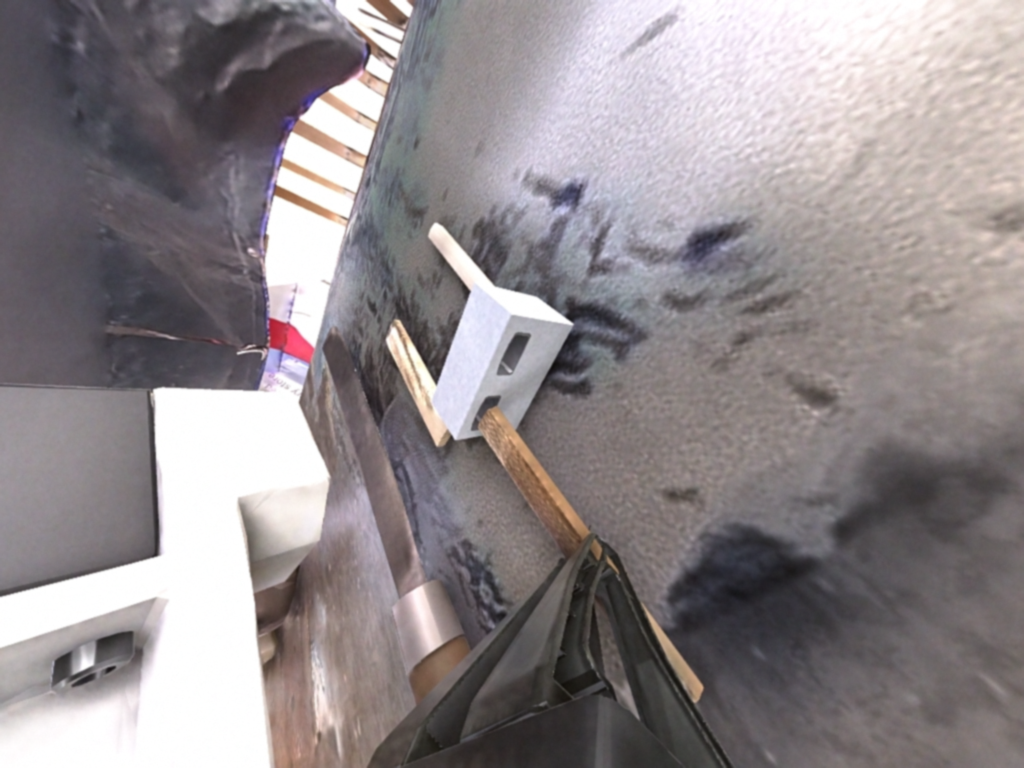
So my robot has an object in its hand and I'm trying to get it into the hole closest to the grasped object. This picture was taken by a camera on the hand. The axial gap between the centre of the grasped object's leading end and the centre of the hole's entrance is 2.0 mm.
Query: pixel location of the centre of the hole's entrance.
[485, 413]
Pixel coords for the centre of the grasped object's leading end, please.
[486, 417]
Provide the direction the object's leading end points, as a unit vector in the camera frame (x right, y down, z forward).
[-0.57, -0.73, 0.37]
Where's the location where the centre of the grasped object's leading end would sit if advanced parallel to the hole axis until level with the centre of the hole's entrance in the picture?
[484, 414]
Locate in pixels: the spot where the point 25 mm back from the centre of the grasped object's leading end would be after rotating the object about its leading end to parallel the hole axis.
[518, 458]
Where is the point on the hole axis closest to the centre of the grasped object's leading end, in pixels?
[487, 416]
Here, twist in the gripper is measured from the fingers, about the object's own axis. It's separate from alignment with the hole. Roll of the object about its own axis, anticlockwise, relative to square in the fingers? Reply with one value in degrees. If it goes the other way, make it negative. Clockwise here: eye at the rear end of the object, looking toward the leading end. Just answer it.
22
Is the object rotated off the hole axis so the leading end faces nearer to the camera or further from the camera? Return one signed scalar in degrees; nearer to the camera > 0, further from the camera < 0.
14
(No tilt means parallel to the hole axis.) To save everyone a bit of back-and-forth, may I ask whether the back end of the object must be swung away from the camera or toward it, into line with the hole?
Toward
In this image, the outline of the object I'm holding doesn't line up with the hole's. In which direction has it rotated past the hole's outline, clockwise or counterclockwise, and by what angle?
Counterclockwise, 10°.
